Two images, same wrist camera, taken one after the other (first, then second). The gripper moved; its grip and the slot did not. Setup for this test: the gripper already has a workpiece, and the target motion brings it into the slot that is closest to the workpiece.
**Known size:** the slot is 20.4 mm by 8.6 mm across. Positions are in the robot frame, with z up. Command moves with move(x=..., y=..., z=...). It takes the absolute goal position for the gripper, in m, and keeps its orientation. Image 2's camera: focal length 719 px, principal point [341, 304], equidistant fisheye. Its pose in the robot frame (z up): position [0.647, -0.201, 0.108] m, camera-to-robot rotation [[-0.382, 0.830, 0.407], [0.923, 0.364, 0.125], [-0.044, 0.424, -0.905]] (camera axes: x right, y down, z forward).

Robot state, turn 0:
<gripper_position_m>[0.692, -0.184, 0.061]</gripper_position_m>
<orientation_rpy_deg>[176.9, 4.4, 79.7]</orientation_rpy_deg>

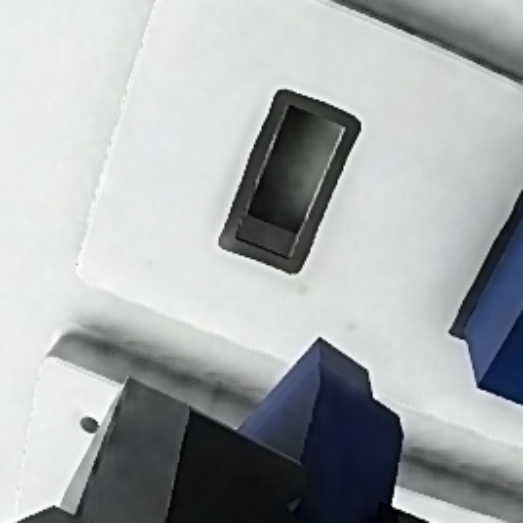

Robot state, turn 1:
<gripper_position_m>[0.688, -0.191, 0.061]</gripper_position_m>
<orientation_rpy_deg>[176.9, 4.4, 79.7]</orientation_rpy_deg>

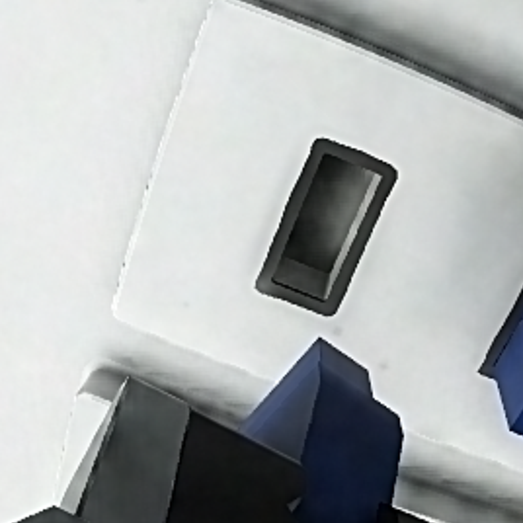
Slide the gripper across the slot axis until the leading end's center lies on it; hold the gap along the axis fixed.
move(x=0.677, y=-0.193, z=0.061)
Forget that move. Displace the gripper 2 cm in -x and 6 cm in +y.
move(x=0.668, y=-0.131, z=0.061)
